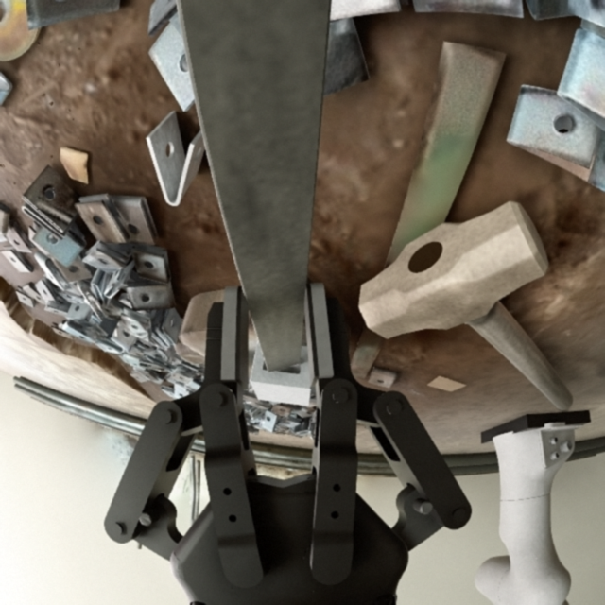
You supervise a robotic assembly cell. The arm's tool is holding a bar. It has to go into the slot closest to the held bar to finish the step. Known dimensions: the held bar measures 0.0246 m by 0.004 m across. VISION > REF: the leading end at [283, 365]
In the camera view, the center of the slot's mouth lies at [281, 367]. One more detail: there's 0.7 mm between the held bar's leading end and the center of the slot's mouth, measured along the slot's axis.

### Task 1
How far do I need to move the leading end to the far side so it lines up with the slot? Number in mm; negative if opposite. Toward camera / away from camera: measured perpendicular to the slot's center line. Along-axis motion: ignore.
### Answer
-1
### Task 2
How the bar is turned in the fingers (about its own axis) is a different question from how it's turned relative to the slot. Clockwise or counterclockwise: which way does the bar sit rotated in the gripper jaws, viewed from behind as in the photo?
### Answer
Counterclockwise
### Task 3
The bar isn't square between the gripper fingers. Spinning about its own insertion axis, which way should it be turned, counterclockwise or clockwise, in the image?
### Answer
clockwise
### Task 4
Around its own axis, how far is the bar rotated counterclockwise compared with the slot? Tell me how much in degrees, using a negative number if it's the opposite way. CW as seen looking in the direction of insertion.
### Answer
24
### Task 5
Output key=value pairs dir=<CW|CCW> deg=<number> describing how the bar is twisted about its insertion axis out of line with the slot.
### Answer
dir=CCW deg=24
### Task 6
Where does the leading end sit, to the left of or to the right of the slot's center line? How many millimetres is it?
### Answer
Right, 2 mm
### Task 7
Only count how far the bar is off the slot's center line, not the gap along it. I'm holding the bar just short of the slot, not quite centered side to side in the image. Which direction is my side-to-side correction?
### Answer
Leftward.
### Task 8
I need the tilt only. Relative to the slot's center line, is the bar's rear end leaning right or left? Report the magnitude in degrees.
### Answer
0°
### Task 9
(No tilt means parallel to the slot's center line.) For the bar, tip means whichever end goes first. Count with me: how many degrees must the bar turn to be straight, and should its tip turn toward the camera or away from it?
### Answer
7 degrees, toward the camera.
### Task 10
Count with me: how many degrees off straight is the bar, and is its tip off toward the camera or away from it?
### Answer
7 degrees, away from the camera.
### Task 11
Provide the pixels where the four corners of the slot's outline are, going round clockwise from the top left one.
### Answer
[263, 360], [301, 364], [299, 374], [262, 369]
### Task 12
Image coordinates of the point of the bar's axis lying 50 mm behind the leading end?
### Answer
[281, 345]
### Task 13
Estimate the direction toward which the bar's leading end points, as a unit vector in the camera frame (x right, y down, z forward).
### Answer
[-0.03, 0.43, 0.90]
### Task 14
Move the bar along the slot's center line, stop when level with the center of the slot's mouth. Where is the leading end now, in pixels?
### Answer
[283, 366]
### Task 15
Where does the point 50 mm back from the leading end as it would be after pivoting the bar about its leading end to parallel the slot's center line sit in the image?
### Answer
[279, 336]
